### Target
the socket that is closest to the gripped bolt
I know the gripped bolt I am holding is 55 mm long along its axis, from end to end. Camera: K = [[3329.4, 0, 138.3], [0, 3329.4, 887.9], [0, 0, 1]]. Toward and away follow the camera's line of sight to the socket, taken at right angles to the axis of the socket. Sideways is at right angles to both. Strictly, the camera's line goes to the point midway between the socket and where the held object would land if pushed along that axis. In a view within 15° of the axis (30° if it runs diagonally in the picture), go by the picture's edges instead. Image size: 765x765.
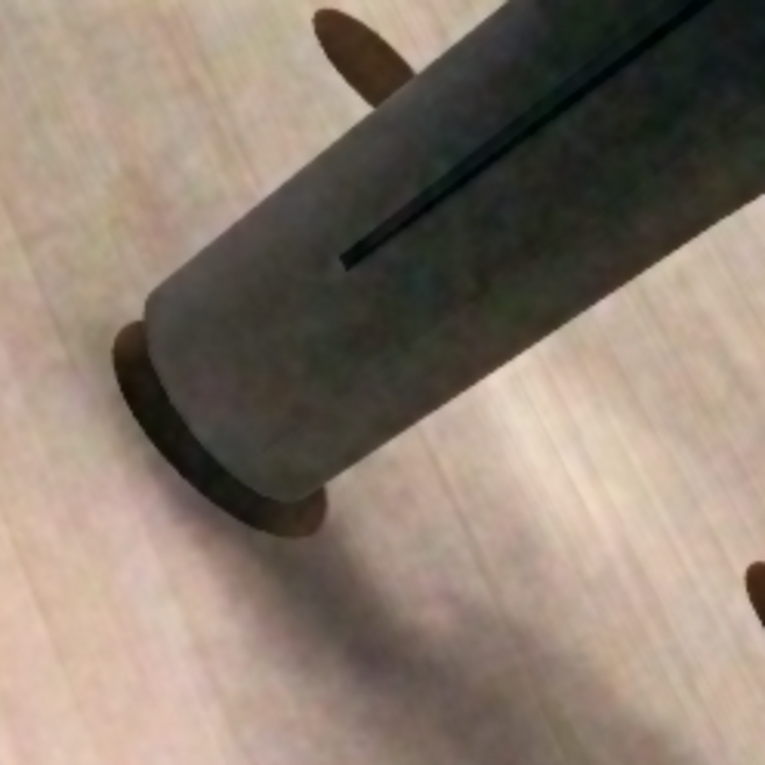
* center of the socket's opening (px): (222, 427)
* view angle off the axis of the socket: 65°
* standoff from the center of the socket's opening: 2.4 mm

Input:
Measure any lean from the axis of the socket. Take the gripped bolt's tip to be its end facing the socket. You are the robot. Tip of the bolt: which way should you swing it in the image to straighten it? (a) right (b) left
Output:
a

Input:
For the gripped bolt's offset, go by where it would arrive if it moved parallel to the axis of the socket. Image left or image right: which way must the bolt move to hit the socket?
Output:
Image right

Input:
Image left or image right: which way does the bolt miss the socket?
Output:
Image left

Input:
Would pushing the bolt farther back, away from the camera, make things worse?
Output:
No
